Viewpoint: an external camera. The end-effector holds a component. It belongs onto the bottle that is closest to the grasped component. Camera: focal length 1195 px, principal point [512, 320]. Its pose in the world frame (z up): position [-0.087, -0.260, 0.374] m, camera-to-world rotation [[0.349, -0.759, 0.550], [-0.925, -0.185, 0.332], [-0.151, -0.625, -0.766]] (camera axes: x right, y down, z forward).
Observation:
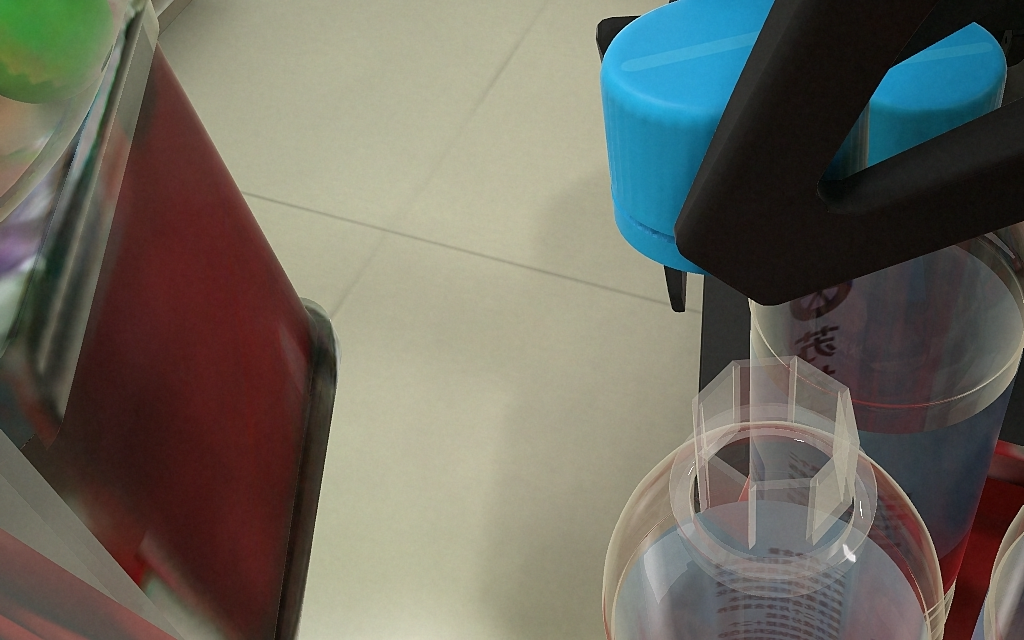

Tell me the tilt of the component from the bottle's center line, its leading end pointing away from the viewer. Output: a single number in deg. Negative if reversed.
-11
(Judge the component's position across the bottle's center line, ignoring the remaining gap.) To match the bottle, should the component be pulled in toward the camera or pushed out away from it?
Pulled in
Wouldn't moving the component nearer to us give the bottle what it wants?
Yes
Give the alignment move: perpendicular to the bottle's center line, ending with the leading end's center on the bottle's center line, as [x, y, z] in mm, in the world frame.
[-2.0, -5.4, 0.0]
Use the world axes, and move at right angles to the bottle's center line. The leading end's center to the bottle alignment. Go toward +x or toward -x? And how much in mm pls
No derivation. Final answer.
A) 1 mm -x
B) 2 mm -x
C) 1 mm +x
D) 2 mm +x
B
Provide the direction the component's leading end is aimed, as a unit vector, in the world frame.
[-0.17, -0.07, -0.98]
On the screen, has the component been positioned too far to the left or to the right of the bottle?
It has been positioned too far to the left.
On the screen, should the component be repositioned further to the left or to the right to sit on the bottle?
It should be repositioned further to the right.
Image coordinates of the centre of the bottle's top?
[773, 420]
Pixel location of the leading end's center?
[737, 198]
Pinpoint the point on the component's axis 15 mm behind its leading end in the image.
[733, 88]
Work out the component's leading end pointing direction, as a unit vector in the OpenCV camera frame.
[0.15, 0.76, 0.63]
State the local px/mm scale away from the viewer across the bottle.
5.8
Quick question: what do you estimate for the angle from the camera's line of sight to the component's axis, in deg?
55 degrees
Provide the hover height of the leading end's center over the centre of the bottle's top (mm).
42 mm
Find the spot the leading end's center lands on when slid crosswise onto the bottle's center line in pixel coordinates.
[779, 218]
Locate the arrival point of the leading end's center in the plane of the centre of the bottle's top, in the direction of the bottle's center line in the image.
[739, 401]
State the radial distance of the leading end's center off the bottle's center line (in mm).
6 mm
